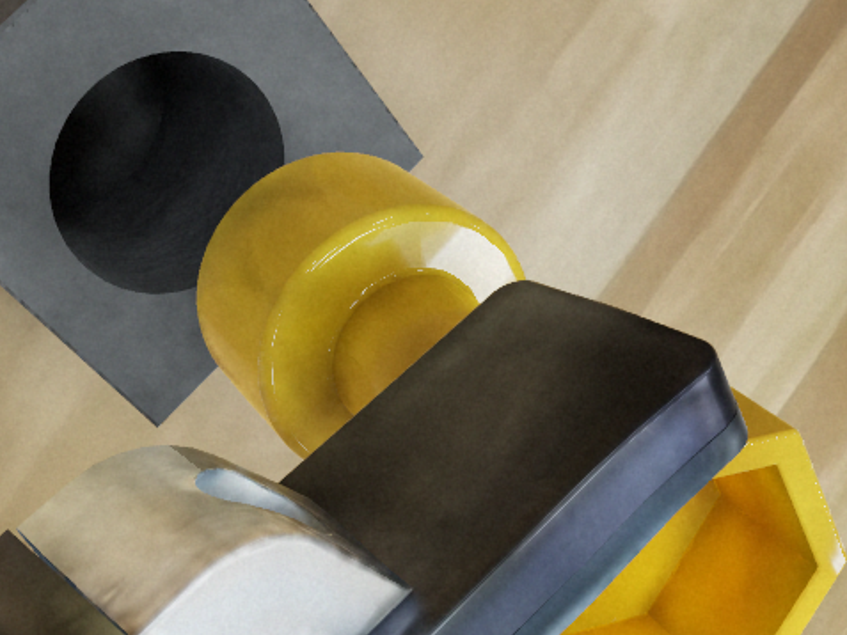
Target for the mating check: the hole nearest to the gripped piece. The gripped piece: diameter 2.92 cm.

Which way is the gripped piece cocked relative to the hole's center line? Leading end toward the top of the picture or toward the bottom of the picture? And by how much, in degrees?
0°

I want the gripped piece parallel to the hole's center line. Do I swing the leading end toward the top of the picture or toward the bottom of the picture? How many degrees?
0°

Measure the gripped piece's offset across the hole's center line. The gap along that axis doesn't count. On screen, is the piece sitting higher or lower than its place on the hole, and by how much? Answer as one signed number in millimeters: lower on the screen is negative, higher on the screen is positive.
-3.9 mm

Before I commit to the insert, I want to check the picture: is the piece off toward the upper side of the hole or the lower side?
It's off toward the lower side in the picture.
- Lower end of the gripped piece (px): [324, 279]
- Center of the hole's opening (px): [172, 175]
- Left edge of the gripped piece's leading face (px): [193, 304]
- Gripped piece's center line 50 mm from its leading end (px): [566, 495]
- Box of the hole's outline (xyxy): [49, 51, 284, 293]
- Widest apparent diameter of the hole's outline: 250 px
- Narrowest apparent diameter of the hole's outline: 225 px
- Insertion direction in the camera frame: [-0.55, -0.34, 0.76]
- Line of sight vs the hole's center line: 28°
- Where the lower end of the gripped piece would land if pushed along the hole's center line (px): [205, 200]
